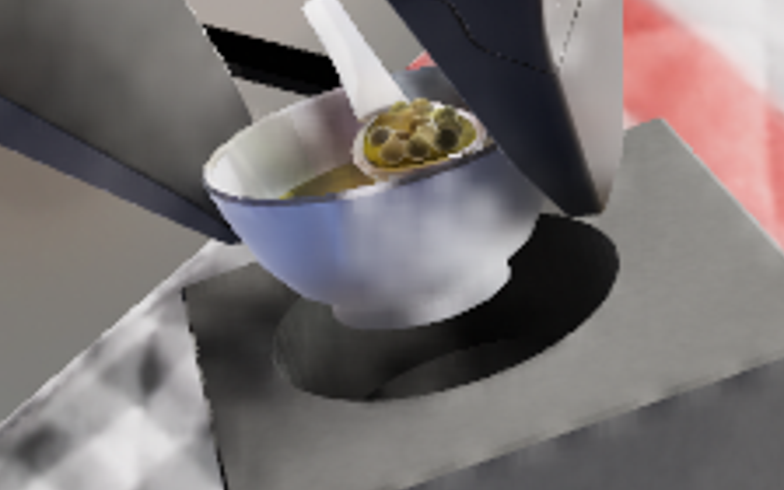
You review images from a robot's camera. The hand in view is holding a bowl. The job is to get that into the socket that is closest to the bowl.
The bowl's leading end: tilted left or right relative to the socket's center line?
left
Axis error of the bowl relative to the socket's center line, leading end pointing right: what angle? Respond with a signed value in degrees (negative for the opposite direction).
-3
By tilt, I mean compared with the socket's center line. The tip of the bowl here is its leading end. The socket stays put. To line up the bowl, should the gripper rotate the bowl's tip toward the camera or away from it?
Rotate the tip 5° away from the camera.
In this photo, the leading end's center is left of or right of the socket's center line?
left
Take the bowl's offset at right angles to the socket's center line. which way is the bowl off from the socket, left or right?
left
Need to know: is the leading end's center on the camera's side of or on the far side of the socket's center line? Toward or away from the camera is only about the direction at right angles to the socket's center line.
camera's side
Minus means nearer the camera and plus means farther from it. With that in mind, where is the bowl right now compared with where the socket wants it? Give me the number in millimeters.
-2 mm
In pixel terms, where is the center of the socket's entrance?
[441, 301]
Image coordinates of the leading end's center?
[420, 290]
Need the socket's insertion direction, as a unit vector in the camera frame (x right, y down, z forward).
[0.33, 0.83, 0.45]
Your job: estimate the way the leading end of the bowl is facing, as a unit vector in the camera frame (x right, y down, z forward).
[0.28, 0.88, 0.38]
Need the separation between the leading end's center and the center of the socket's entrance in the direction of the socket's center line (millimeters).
3 mm
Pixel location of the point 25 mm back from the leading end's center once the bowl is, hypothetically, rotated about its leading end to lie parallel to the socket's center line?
[357, 95]
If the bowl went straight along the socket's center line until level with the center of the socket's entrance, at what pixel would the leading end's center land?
[428, 312]
